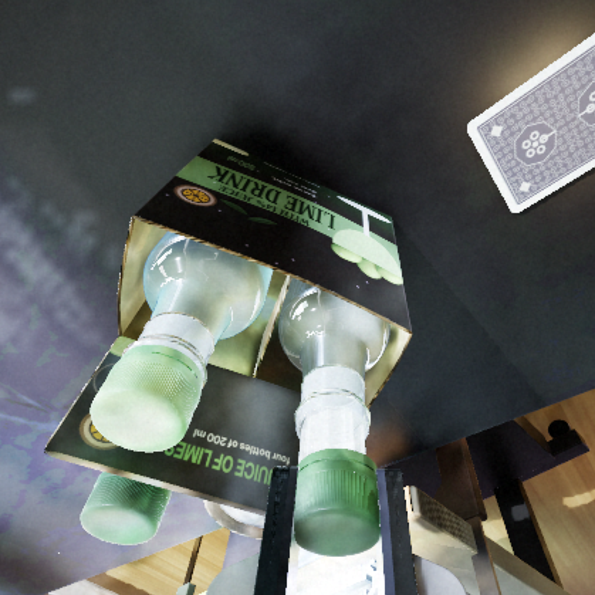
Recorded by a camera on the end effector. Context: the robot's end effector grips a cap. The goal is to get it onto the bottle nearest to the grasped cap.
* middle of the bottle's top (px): [331, 466]
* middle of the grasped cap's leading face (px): [337, 473]
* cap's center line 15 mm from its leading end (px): [336, 522]
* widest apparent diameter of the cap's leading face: 82 px
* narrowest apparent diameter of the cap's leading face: 50 px
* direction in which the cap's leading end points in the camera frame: [0.00, -0.56, 0.83]
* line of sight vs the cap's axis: 56°
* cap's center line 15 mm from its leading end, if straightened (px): [336, 522]
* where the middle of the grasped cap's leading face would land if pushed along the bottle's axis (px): [337, 470]
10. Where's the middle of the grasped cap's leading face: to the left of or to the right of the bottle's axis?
right
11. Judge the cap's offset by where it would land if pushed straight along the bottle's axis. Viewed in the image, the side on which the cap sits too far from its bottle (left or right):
Right
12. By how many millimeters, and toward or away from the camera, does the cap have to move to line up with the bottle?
2 mm toward the camera.
